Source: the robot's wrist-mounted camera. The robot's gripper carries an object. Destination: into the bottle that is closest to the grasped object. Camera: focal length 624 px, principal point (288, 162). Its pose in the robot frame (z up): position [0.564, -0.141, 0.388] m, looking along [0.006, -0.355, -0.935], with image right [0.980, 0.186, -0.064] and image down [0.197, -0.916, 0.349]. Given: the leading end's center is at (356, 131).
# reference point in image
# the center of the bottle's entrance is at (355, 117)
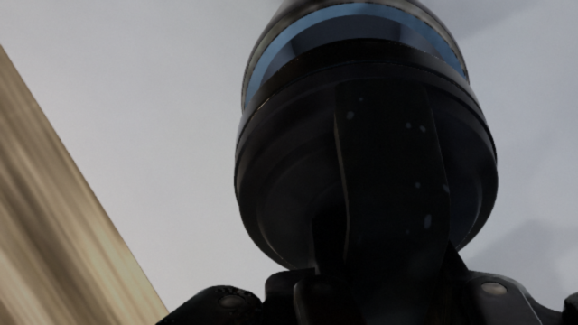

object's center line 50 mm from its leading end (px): (374, 251)
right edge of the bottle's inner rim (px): (459, 104)
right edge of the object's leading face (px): (464, 116)
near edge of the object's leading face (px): (345, 39)
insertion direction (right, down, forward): [0.06, -0.35, 0.93]
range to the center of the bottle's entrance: 21.7 cm
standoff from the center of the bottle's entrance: 15.0 mm
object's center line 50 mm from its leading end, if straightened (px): (363, 192)
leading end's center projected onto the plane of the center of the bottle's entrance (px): (354, 118)
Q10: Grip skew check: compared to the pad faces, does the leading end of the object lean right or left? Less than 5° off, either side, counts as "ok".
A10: ok
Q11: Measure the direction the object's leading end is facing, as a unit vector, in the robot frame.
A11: [-0.14, 0.34, -0.93]
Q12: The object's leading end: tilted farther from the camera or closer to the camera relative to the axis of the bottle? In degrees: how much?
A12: closer, 22°
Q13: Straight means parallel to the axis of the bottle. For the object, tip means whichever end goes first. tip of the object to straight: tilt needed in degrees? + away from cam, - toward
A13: +22°
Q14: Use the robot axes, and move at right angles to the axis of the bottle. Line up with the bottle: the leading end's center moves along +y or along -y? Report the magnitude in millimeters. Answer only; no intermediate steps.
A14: +y, 0.5 mm
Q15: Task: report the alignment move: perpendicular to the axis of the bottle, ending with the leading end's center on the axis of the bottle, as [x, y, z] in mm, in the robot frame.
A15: [0.3, 0.5, 0.0]
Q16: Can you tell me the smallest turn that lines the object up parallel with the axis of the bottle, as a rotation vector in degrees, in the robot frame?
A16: [-20, -8, 0]
